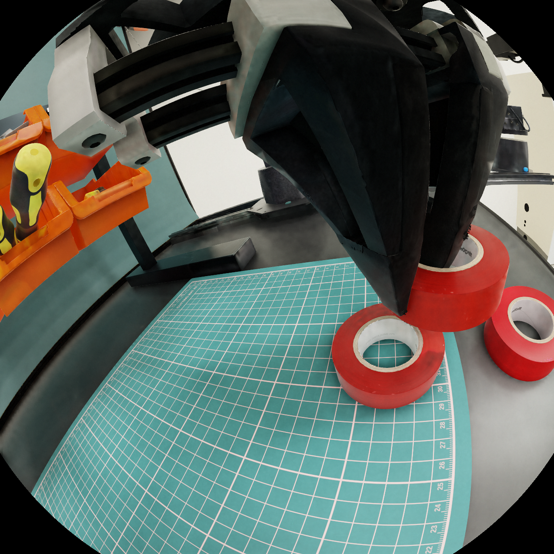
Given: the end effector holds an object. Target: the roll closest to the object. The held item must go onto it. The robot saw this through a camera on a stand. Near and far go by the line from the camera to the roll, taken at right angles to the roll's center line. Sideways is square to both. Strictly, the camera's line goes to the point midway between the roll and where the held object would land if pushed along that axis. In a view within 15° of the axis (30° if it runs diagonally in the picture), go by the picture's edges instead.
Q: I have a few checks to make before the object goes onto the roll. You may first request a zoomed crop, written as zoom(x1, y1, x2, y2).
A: zoom(234, 150, 554, 470)
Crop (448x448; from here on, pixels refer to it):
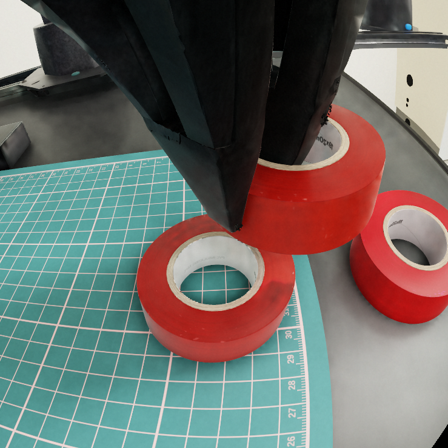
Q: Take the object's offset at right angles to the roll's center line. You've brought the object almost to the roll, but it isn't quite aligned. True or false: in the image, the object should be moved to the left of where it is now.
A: True
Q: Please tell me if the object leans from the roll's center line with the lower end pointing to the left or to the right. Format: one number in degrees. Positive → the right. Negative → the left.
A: 1
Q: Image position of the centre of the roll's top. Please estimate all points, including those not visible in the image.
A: [216, 266]
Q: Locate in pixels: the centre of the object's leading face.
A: [288, 186]
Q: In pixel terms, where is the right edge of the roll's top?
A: [296, 271]
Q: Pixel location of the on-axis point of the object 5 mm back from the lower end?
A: [289, 174]
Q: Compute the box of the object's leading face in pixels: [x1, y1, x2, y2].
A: [202, 141, 373, 257]
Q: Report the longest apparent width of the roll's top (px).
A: 160 px
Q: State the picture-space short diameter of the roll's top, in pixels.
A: 128 px
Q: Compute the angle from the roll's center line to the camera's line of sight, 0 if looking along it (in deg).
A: 39 degrees
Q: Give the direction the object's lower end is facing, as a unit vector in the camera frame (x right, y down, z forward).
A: [0.35, 0.81, 0.47]
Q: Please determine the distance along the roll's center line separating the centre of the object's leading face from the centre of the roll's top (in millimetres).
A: 27 mm
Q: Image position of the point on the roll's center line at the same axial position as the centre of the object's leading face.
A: [214, 210]
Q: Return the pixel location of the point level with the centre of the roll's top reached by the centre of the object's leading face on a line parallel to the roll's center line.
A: [281, 244]
